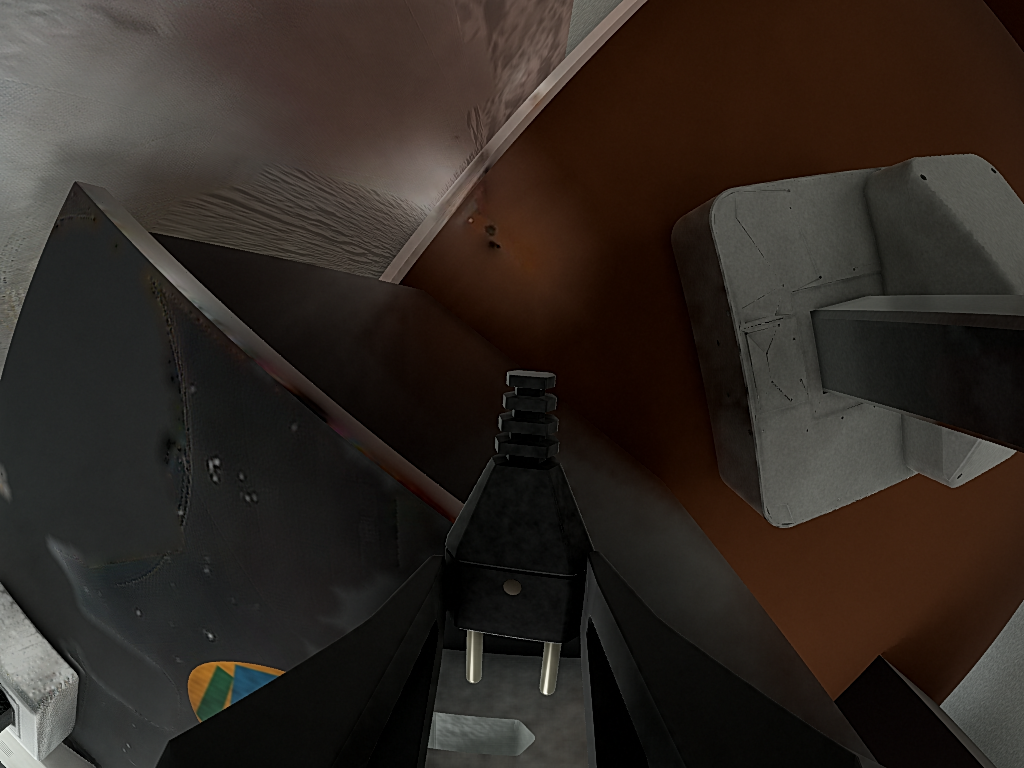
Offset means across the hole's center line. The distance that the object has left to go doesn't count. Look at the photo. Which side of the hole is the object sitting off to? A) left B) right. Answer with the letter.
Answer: B
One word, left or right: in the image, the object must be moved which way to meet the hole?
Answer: left
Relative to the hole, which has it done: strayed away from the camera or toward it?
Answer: toward
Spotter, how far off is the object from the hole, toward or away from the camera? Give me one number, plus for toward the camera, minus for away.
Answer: +2.5 mm
